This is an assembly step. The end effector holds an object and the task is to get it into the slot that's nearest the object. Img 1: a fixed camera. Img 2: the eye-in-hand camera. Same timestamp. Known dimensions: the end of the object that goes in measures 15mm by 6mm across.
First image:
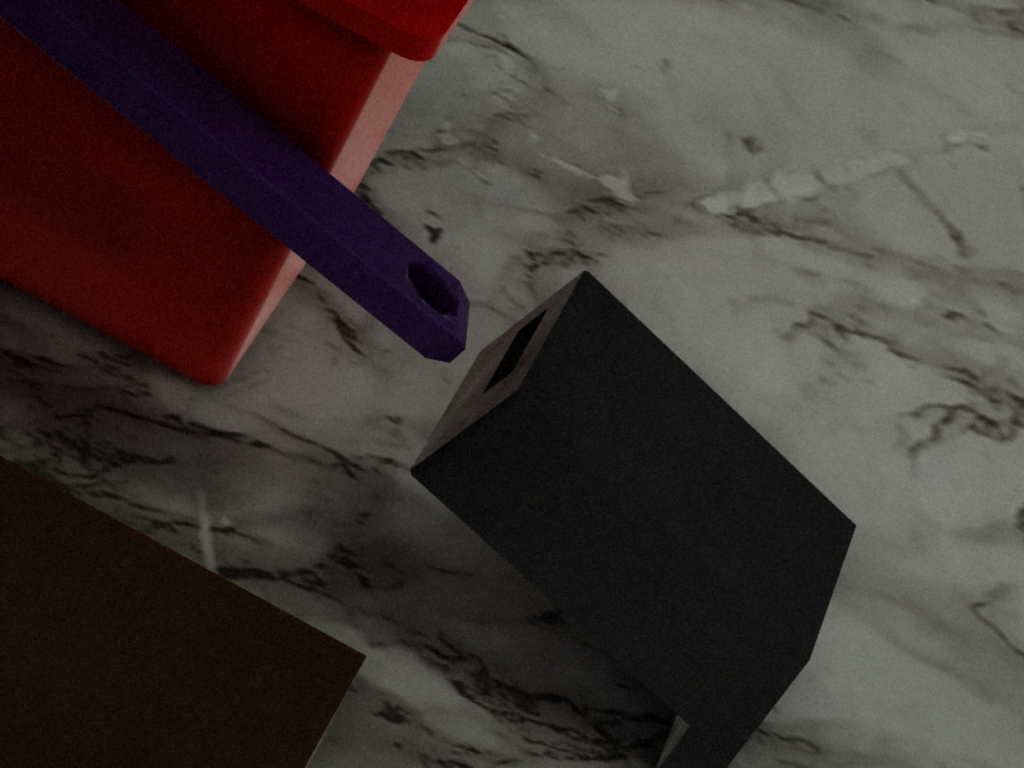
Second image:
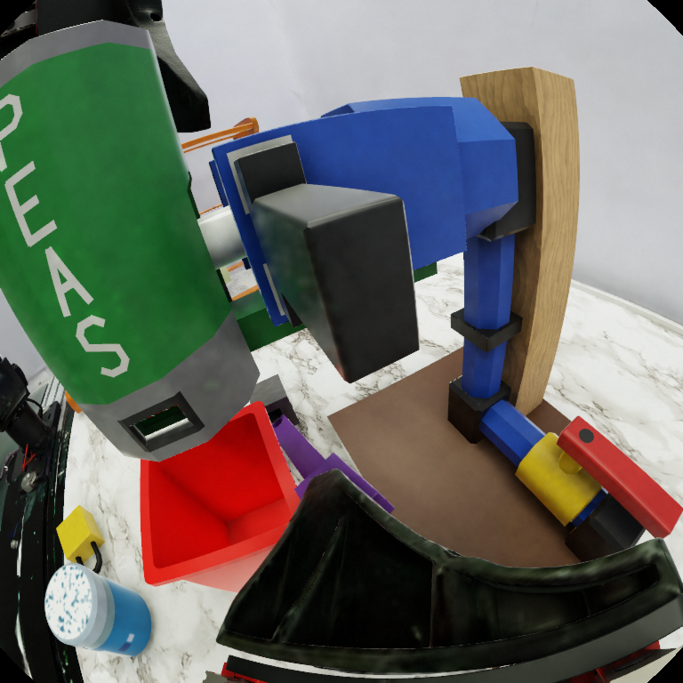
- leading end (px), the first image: [460, 333]
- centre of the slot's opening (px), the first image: [515, 350]
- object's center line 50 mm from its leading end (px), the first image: [195, 117]
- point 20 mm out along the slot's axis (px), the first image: [416, 258]
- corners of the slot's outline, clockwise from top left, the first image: [518, 330], [548, 307], [512, 371], [481, 395]
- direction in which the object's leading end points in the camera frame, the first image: [0.72, 0.59, 0.36]
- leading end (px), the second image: [277, 422]
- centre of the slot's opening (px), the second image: [271, 416]
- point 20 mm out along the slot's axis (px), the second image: [274, 427]
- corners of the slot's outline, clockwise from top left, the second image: [260, 416], [279, 408], [283, 415], [264, 424]
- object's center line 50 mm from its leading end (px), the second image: [297, 447]
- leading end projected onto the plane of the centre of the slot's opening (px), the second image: [276, 417]
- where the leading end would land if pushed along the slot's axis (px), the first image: [498, 368]
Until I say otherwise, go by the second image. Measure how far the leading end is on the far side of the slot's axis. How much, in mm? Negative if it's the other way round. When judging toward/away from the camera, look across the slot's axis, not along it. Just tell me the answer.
2.1
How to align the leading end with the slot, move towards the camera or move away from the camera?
towards
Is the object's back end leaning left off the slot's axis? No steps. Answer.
no
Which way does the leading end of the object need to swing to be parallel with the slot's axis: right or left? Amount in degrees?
right, 8°
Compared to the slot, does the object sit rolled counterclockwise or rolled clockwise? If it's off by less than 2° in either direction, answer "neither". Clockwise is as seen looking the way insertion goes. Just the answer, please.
counterclockwise
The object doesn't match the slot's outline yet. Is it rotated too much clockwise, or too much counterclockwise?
It's rotated too much counterclockwise.
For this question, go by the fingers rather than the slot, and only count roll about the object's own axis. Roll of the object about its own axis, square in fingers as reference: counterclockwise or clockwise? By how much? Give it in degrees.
clockwise, 1°
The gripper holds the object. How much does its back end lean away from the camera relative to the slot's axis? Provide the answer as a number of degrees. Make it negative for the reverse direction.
-5
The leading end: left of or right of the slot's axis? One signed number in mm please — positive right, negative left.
2.9
